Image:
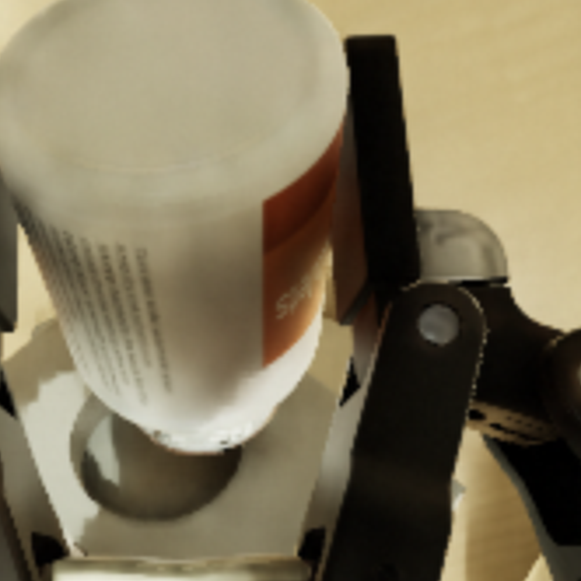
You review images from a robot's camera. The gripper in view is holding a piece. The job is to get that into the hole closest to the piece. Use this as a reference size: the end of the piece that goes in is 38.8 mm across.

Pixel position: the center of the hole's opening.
(155, 437)
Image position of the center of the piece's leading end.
(201, 383)
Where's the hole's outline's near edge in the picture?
(169, 520)
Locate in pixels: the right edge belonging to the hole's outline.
(242, 420)
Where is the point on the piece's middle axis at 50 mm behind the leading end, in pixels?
(182, 241)
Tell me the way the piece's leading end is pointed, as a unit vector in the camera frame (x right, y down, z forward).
[0.11, 0.55, 0.83]
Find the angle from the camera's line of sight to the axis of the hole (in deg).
28 deg
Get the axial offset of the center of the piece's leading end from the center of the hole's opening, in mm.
6.6 mm
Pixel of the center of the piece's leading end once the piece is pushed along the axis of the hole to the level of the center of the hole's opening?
(203, 398)
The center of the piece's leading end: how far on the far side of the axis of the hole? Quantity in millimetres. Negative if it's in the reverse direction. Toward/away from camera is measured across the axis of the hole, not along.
7.9
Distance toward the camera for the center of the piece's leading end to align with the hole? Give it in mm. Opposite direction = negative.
7.9
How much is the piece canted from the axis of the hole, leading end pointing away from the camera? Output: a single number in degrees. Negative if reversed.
1
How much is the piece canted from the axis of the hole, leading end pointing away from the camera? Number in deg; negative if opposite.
1
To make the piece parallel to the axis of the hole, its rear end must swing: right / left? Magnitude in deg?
0 deg
